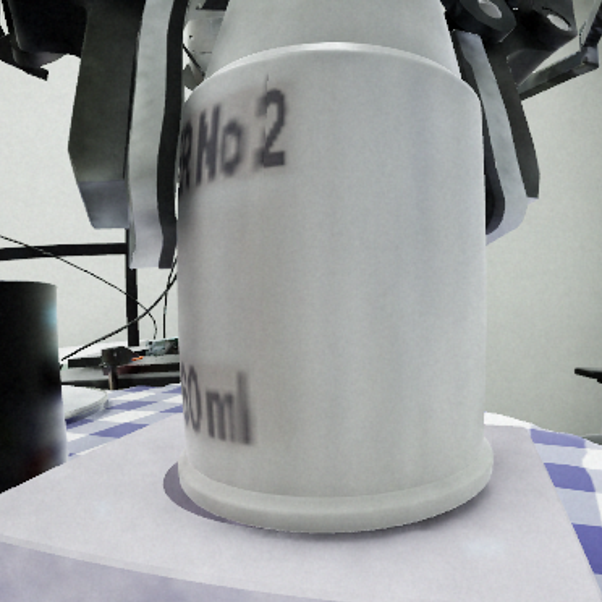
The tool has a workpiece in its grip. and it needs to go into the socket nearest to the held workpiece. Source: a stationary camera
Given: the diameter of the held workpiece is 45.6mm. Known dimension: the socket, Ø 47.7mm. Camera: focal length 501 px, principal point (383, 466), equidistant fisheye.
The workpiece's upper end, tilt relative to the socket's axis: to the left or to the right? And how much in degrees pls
Left, 1 deg

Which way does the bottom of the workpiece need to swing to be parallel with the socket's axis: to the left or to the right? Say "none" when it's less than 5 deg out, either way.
none

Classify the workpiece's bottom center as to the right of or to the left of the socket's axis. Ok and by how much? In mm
Right, 2.7 mm

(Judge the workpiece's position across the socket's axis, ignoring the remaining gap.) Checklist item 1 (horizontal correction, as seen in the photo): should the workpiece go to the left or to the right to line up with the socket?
Left

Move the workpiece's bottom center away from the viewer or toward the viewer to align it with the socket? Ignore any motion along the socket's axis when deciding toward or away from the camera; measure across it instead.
Away

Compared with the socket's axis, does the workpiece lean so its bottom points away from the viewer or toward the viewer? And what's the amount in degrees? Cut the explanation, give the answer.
Away, 3 deg

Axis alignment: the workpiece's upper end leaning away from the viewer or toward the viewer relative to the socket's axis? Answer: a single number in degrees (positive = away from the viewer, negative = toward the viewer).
-3
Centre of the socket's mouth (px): (317, 464)
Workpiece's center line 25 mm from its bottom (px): (331, 285)
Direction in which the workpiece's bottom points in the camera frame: [0.00, 0.93, 0.37]
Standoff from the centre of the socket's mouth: 1.9 mm
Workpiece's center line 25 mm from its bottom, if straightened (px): (333, 285)
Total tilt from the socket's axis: 4 deg
